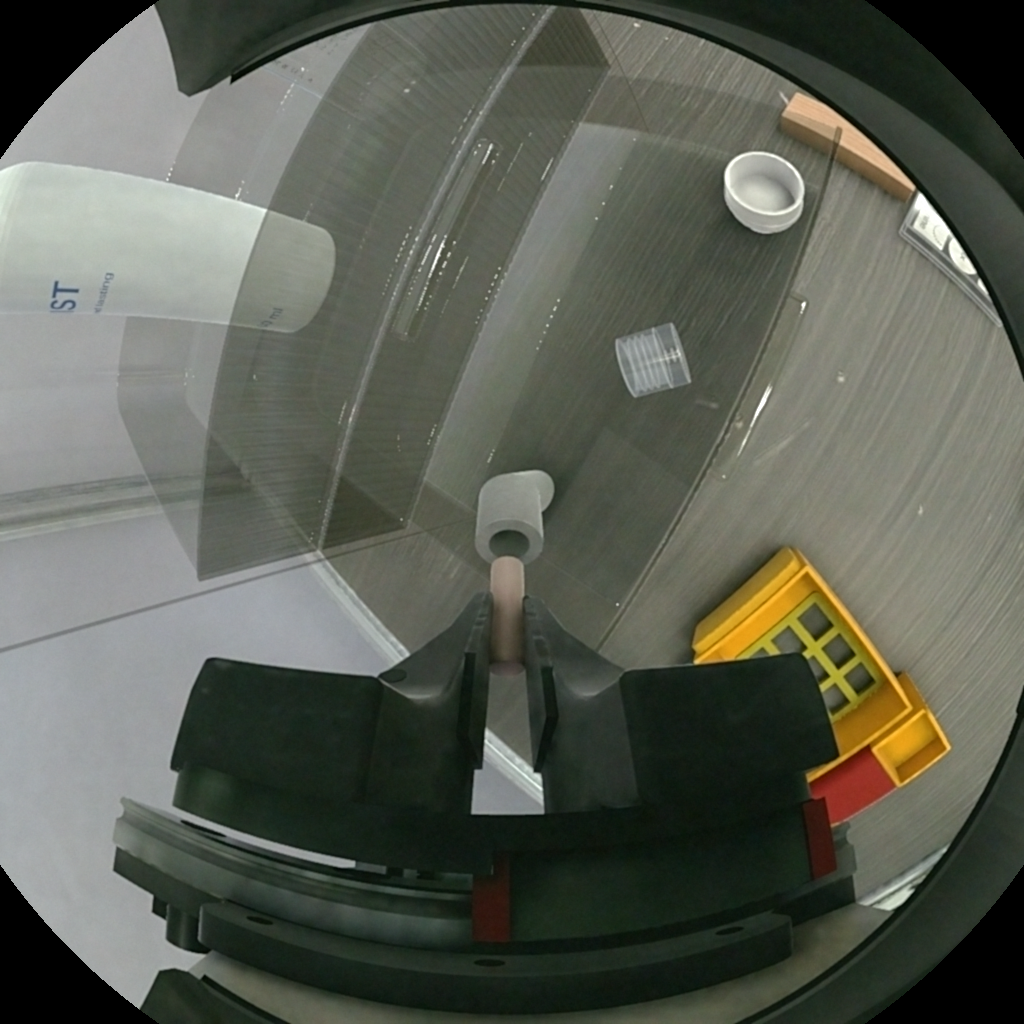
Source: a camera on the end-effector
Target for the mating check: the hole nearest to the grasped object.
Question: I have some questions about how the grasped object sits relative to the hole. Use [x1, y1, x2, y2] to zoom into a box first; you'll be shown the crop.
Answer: [410, 490, 590, 670]
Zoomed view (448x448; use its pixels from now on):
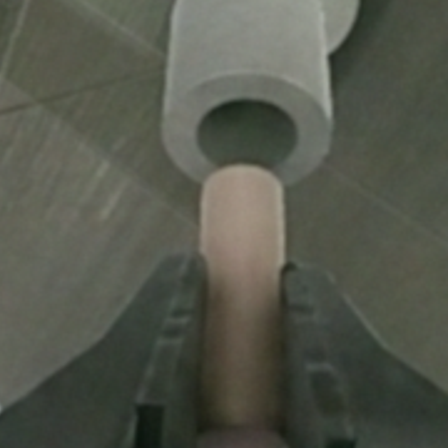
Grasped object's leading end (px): (242,191)
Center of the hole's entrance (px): (247,136)
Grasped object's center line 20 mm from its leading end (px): (241,297)
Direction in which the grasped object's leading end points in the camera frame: [0.00, -0.67, 0.74]
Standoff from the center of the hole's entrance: 12.9 mm
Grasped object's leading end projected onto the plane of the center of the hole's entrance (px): (243,134)
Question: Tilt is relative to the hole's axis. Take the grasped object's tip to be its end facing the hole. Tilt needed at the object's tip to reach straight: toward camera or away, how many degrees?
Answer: Away, 2.5°
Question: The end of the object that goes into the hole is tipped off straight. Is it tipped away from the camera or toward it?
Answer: toward
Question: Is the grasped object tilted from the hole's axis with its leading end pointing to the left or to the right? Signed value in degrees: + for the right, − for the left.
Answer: 0.1
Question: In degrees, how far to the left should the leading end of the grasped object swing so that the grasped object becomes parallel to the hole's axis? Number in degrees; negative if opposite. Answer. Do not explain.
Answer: 0.1
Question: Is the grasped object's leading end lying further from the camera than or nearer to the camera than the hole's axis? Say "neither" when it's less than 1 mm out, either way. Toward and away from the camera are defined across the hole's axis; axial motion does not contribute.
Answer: neither
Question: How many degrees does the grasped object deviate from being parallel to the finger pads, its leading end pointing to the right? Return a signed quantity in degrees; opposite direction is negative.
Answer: 0.0
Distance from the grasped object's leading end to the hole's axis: 0.8 mm
